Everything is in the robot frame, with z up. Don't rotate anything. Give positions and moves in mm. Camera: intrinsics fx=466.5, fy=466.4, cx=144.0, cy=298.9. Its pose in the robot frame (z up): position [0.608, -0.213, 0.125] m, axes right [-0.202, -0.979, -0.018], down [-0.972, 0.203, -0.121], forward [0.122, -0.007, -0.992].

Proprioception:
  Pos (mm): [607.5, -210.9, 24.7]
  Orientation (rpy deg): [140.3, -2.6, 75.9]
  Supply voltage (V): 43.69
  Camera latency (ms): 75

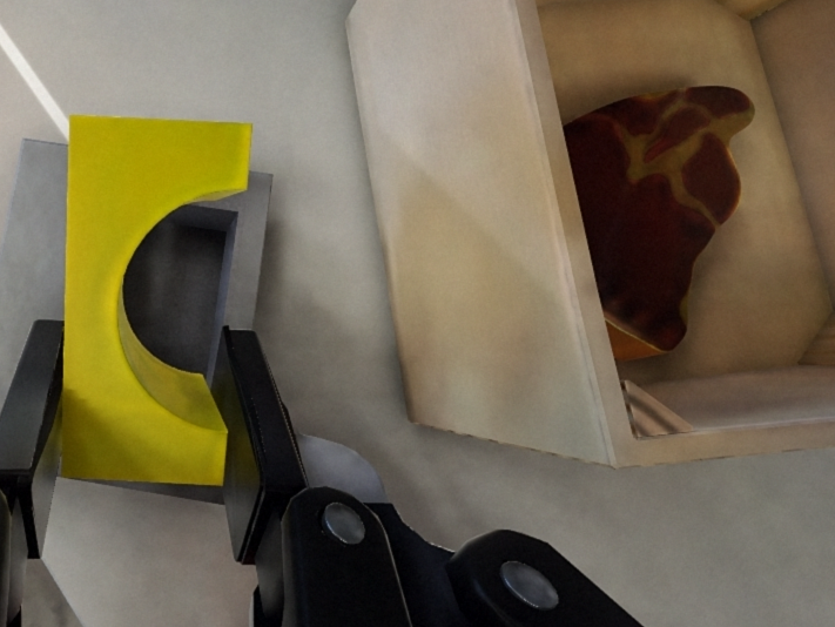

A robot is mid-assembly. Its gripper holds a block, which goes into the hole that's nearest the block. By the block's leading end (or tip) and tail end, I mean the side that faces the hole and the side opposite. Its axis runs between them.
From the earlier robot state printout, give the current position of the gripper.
[607.5, -210.9, 24.7]

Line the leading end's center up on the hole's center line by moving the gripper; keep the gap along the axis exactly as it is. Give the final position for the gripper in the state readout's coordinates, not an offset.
[600.5, -214.3, 24.7]
